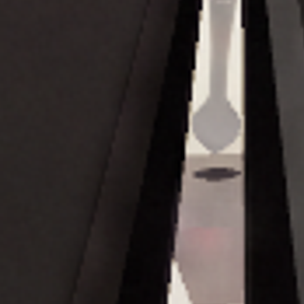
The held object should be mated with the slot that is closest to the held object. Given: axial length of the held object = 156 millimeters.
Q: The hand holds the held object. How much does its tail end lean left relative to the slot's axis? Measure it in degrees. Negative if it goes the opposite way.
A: -7
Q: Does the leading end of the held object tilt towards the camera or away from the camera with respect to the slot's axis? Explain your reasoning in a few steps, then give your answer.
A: Leading end at (214, 153)
30 mm back along its center line: (219, 64)
If it were straight, that would be at (183, 33)
The difference has a component of 34.8 px towards the camera
At about 5.76 px/mm, that's 34.8 / 5.76 = 6.0 mm
Its tail end leans asin(6.0 / 30) = 12° that way, so its leading end points away from the camera
So: away
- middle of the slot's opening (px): (216, 174)
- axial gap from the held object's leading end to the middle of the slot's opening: 3.2 mm
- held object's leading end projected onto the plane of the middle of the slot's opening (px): (217, 164)
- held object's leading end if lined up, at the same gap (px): (213, 163)
